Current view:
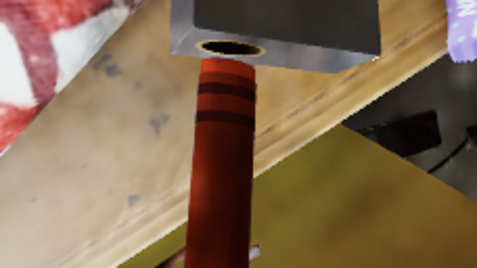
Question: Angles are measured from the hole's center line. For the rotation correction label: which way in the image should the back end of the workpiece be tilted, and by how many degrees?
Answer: Right, 3.4°
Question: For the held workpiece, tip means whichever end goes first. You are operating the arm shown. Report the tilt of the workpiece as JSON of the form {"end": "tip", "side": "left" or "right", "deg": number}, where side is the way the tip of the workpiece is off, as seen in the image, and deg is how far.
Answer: {"end": "tip", "side": "right", "deg": 3.4}
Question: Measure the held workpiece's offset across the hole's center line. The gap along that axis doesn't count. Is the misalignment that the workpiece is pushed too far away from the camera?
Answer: No
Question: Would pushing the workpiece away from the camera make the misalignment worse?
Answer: No
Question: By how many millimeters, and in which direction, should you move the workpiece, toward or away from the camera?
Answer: 3.1 mm away from the camera
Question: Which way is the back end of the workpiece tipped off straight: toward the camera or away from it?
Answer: The back end is tipped toward the camera.
